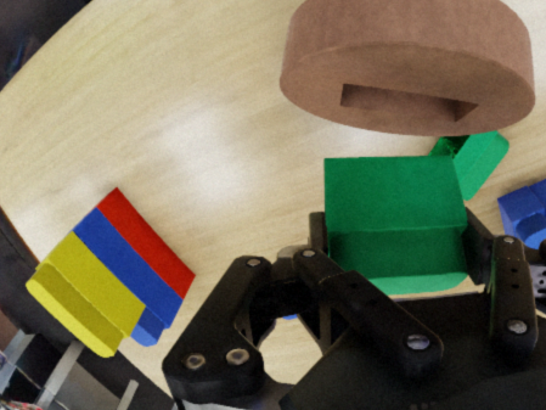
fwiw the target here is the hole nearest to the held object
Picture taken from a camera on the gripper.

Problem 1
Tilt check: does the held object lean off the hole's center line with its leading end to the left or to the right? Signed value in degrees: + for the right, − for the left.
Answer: -12

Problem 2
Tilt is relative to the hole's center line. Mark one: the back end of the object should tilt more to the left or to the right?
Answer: left

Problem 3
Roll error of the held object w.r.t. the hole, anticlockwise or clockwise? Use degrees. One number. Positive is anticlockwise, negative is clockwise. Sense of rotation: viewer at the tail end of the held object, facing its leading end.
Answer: 2

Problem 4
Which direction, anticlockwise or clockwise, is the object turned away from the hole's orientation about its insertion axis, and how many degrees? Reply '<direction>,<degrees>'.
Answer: anticlockwise,2

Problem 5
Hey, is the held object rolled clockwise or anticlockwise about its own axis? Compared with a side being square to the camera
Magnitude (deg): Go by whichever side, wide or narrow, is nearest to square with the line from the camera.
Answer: clockwise, 12 deg

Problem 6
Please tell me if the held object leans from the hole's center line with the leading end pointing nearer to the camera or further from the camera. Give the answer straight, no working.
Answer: further

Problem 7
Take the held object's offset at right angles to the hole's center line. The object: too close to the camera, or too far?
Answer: Too far

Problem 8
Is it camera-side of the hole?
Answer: No.

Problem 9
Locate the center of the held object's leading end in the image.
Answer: x=385, y=174

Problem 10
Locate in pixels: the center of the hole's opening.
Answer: x=406, y=104

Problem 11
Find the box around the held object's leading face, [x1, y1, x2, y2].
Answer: [323, 155, 452, 192]

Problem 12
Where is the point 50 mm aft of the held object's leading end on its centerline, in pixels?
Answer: x=397, y=268

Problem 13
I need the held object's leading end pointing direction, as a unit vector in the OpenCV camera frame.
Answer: [0.00, -0.83, 0.56]

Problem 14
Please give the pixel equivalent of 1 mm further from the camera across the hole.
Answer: 0.7

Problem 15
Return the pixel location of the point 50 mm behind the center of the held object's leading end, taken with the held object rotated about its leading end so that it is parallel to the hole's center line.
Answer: x=374, y=272

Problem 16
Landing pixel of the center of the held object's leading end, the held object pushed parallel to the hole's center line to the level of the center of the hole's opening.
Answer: x=391, y=108
